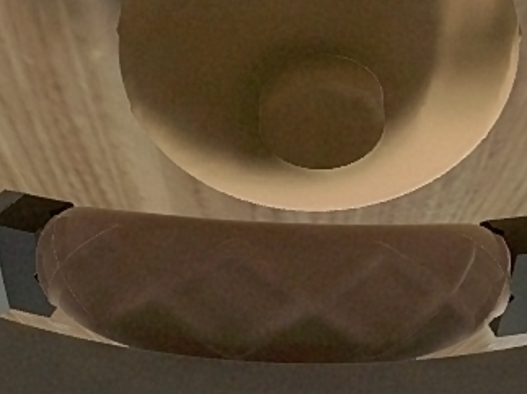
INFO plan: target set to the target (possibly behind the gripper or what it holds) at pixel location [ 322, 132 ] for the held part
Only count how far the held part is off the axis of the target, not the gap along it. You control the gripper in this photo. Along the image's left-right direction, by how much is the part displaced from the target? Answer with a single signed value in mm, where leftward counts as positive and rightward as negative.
+8.4 mm
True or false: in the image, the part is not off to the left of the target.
False
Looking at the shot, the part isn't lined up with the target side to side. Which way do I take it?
Right
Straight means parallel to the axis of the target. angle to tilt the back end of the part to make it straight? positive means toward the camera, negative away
+32°
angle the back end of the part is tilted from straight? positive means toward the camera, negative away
-32°
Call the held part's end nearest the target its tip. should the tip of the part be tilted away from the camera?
yes
